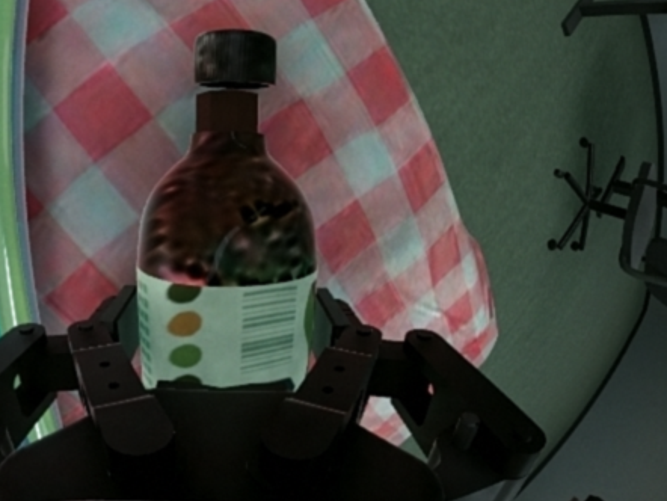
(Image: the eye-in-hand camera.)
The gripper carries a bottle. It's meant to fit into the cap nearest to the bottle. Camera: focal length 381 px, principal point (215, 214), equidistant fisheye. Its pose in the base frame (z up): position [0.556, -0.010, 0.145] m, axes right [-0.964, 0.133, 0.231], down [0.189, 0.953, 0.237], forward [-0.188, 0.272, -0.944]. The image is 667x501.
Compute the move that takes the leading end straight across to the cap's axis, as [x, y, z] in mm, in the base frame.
[-0.9, 0.1, 5.0]
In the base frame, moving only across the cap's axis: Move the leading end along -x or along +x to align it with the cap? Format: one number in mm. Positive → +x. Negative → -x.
-0.9
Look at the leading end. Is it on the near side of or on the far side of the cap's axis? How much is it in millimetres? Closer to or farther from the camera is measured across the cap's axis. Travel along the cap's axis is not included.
Unclear from this view: somewhere between 15.0 mm to the near side and 8.0 mm to the far side. I'd look again from closer, or from another side.
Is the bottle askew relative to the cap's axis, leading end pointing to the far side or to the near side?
Far side
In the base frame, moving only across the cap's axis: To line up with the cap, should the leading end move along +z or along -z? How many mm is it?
5.0 mm +z
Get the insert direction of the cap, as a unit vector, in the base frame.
[-0.15, -0.99, 0.00]
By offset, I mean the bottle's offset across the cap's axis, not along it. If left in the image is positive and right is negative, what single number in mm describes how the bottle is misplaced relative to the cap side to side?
+2.2 mm
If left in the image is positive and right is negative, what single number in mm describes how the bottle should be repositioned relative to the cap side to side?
-2.2 mm
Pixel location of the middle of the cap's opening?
(234, 85)
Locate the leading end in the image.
(228, 96)
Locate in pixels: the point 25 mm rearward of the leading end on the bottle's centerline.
(227, 165)
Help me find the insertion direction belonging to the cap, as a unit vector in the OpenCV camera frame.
[0.02, -0.97, -0.24]
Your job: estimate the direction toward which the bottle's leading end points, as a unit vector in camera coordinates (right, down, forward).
[0.01, -0.99, -0.10]
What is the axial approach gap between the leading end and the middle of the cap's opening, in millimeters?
3.6
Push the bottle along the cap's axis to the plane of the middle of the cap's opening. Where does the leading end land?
(228, 86)
